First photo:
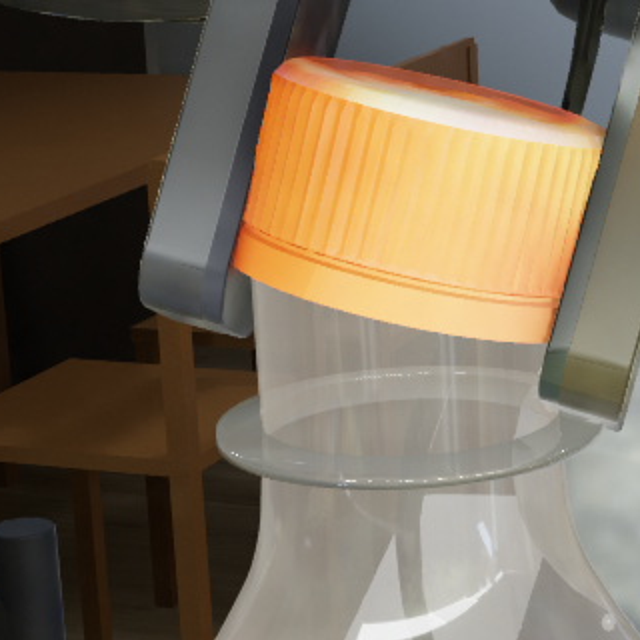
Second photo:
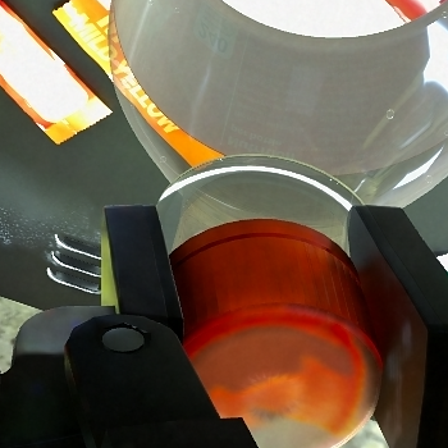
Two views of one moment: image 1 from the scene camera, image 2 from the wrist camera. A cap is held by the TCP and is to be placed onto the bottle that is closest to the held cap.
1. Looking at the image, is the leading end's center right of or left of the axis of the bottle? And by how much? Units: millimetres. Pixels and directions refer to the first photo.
0.2 mm left
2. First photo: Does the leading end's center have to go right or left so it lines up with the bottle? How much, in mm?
0.2 mm right
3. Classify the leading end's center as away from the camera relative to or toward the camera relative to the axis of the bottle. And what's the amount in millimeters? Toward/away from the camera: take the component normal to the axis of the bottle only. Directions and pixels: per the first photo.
0.4 mm toward
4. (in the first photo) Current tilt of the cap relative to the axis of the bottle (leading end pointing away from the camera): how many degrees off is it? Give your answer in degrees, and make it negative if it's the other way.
-4
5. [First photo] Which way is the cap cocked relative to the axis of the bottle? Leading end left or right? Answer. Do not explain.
Left
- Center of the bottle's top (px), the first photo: (410, 412)
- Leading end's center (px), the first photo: (402, 292)
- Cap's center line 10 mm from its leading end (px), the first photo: (428, 175)
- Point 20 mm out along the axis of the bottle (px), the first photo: (399, 178)
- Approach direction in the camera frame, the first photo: [0.05, 0.95, 0.30]
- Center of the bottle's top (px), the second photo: (263, 250)
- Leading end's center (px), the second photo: (252, 304)
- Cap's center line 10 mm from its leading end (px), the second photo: (262, 356)
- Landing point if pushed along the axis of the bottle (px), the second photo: (262, 252)
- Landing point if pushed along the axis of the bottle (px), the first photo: (408, 413)
